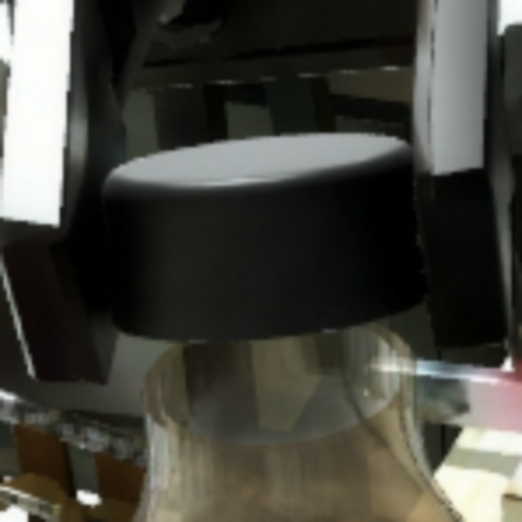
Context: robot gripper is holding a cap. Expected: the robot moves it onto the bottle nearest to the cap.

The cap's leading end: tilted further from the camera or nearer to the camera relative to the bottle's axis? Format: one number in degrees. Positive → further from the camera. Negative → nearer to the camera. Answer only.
-18

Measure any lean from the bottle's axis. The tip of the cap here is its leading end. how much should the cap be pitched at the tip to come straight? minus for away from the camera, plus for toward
-18°

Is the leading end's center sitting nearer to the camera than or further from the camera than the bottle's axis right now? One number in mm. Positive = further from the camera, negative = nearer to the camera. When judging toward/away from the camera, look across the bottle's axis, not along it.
1

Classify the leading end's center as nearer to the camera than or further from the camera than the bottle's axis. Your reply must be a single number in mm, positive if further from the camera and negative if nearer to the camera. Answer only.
1
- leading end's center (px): (272, 307)
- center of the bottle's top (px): (280, 378)
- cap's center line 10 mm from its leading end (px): (262, 200)
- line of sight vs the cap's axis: 79 deg
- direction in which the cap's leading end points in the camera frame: [0.09, 0.97, 0.24]
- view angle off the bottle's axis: 59 deg
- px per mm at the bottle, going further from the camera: 5.4
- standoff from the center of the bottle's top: 7 mm
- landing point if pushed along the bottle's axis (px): (279, 375)
